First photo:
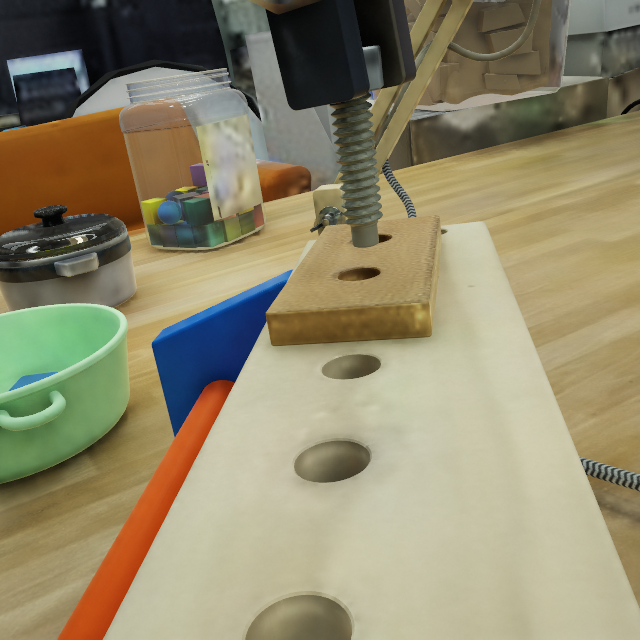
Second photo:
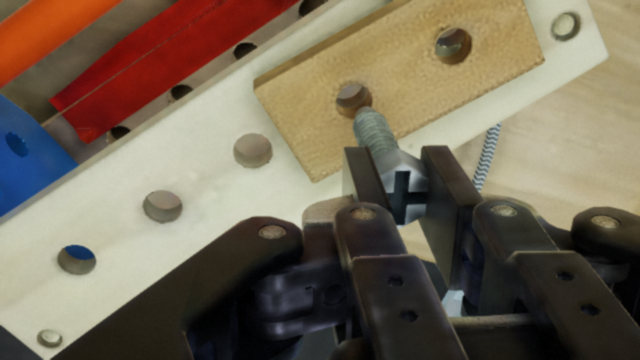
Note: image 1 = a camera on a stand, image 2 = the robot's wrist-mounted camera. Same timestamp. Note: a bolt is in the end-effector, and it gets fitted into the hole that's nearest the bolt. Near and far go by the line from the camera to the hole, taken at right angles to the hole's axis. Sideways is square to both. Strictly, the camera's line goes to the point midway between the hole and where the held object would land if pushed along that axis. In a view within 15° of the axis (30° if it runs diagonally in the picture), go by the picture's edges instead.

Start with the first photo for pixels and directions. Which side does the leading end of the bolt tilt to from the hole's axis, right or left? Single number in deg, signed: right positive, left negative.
-1

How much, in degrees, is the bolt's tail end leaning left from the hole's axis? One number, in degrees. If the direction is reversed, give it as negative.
-1

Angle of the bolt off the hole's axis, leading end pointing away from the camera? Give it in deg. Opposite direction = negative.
0

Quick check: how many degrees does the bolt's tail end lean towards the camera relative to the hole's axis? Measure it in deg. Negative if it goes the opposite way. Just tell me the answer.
0

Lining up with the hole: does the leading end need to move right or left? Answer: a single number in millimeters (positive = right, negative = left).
-3.0

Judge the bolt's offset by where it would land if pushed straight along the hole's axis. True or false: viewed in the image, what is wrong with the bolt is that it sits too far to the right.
True
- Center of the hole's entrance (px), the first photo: (358, 273)
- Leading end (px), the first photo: (365, 244)
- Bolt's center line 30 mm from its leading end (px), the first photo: (354, 135)
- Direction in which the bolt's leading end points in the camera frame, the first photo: [0.13, 0.92, 0.36]
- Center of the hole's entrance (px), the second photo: (354, 101)
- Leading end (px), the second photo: (365, 116)
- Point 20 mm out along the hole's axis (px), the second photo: (364, 126)
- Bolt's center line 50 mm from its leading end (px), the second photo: (399, 196)
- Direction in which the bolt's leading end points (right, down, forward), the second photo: [-0.11, -0.50, 0.86]
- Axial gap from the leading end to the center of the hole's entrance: 7.8 mm
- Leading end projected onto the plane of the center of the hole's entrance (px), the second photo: (361, 106)
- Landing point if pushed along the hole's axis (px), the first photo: (369, 271)

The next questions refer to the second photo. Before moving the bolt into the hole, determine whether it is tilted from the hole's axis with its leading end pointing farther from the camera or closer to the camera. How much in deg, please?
Closer, 1°

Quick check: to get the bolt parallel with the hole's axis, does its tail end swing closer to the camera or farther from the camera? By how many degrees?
Closer, 1°
